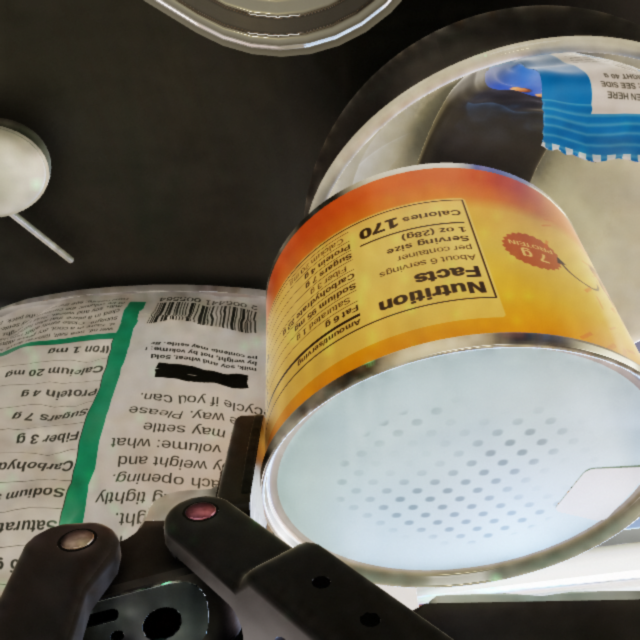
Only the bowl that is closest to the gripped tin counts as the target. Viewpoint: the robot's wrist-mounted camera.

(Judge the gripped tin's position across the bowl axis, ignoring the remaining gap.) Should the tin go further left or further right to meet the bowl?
right

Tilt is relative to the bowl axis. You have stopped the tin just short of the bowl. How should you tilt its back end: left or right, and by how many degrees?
Left, 2°

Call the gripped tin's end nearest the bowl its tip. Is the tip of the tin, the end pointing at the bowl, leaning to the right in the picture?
No

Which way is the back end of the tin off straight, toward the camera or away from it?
Toward the camera, by 3°.
